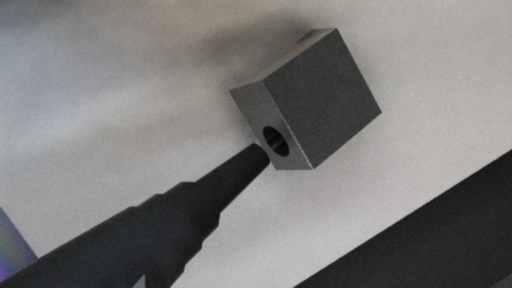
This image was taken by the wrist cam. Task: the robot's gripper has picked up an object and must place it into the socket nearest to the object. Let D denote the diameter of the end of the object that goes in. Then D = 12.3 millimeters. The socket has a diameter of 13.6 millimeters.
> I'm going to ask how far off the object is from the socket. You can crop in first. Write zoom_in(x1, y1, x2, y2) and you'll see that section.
zoom_in(170, 90, 320, 240)
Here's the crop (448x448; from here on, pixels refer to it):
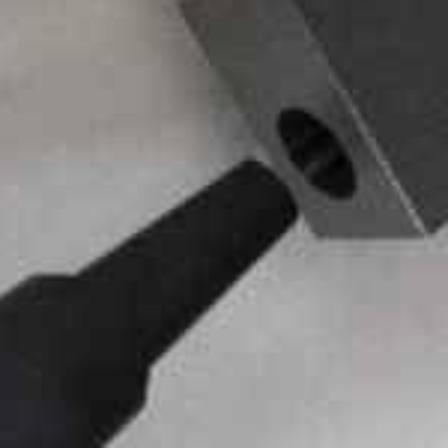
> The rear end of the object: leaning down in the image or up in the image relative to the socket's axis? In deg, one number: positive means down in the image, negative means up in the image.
1
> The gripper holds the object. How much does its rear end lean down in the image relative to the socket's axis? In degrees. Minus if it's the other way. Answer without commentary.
1
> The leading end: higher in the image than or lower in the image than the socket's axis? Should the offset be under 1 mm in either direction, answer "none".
none
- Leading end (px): (269,192)
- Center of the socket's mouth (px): (316,153)
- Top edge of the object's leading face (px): (243,159)
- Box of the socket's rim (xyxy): [277, 107, 356, 199]
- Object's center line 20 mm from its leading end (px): (148,290)
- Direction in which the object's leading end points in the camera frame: [0.71, -0.56, 0.42]
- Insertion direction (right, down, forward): [0.72, -0.55, 0.42]
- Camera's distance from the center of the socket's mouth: 20.5 cm
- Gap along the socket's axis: 7.3 mm
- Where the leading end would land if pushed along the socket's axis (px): (312,159)
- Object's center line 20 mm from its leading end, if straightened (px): (146,287)
